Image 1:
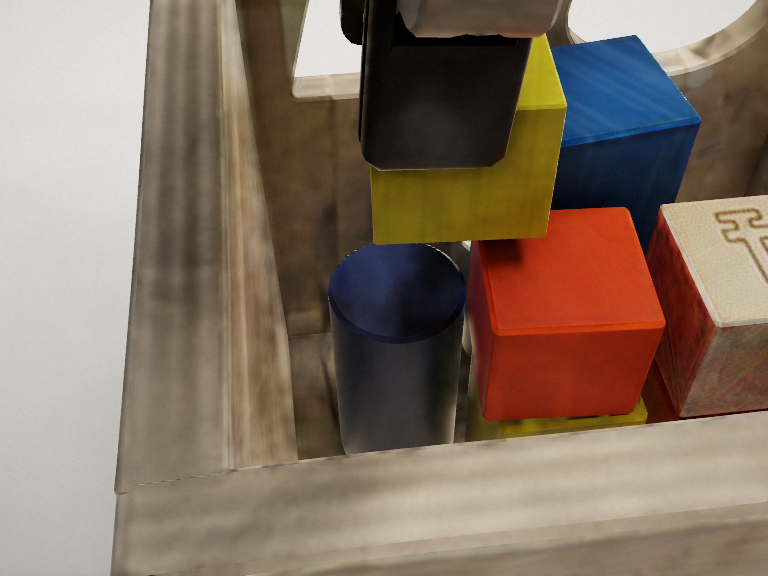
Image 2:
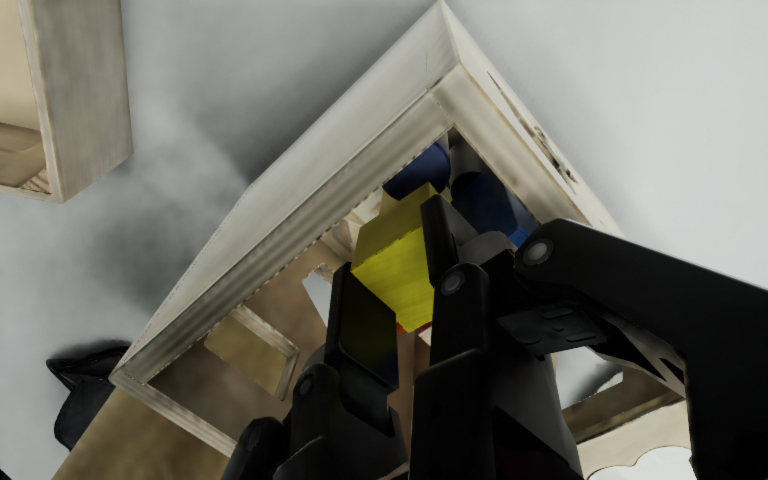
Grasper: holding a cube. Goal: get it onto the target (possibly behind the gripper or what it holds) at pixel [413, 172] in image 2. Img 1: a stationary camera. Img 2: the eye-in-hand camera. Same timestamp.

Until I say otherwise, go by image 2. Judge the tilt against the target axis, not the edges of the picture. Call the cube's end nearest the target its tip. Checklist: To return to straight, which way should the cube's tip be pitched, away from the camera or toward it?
The tip should be pitched 2° toward the camera.

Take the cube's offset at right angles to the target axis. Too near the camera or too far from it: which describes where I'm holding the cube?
Too far from it.

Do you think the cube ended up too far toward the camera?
No

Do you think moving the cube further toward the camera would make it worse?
No

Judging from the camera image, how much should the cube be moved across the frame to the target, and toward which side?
2.8 mm toward the left

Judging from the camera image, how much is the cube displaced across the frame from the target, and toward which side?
2.8 mm toward the right
